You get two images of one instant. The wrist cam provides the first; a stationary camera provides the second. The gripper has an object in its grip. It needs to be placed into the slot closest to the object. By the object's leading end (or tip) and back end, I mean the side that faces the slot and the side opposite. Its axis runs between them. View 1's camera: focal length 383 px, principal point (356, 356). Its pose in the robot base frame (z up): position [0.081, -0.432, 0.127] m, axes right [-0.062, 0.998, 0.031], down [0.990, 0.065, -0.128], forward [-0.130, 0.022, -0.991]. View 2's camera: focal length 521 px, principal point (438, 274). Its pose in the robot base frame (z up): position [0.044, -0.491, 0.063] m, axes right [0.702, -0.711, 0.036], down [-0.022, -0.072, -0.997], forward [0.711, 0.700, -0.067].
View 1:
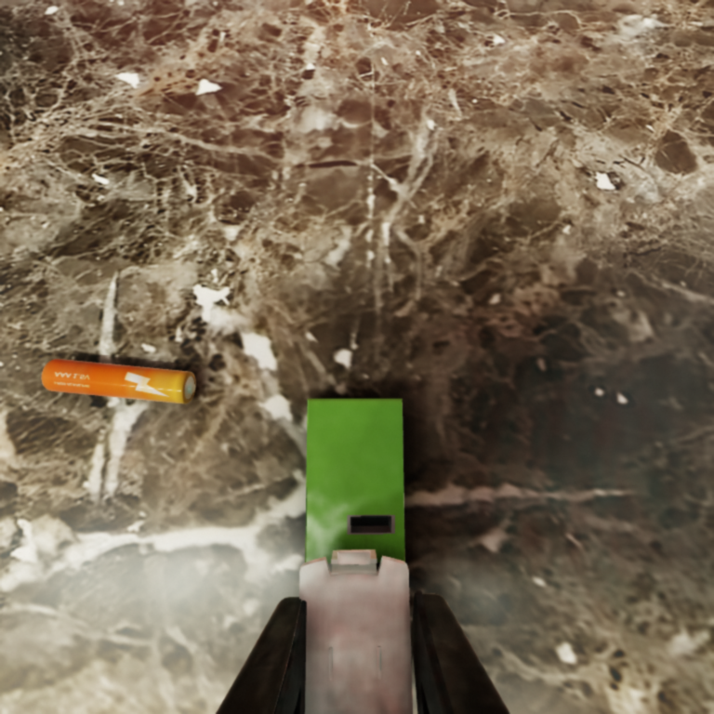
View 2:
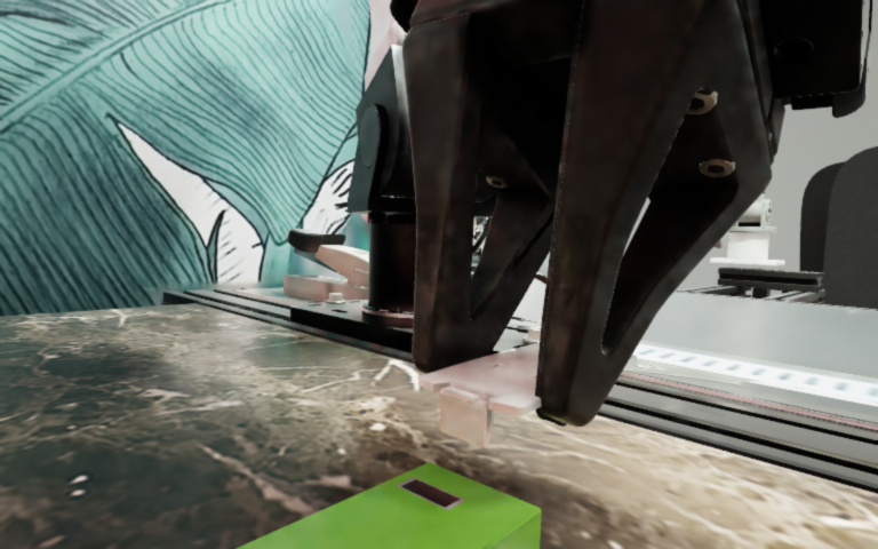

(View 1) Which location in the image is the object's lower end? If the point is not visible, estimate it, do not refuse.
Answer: (354, 552)

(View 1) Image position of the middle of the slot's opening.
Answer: (371, 524)

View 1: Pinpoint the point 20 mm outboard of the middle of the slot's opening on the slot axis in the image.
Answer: (377, 551)

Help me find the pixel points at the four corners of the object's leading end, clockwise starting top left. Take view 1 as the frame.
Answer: (333, 548), (374, 548), (375, 556), (333, 557)

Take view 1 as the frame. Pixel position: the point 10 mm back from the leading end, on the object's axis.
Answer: (354, 568)

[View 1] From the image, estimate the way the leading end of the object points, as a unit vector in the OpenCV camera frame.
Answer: [-0.01, 0.14, 0.99]

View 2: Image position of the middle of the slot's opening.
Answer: (429, 492)

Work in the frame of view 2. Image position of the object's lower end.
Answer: (463, 439)

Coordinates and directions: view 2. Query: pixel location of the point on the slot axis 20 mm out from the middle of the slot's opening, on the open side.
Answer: (433, 390)

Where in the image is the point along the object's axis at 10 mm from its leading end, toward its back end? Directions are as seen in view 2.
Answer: (466, 388)

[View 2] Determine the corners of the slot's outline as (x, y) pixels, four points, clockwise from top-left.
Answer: (400, 486), (416, 479), (460, 499), (445, 507)

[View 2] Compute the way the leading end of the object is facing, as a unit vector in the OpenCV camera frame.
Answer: [-0.05, 0.99, 0.09]

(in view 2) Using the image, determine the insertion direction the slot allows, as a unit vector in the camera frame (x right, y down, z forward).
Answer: [-0.04, 1.00, 0.07]

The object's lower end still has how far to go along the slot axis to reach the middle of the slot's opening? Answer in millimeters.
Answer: 11.0 mm

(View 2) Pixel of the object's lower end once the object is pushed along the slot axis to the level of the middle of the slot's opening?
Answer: (461, 495)

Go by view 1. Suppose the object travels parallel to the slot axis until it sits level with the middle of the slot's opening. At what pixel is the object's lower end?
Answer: (353, 537)

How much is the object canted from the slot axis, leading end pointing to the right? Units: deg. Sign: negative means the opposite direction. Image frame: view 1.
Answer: 1

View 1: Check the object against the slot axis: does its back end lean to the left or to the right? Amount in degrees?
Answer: left, 1°

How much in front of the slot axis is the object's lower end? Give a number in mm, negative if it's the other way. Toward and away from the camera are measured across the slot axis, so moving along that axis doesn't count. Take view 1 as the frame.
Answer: -2.7

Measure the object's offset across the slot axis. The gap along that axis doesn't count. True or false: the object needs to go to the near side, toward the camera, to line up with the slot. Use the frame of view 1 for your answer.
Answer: True
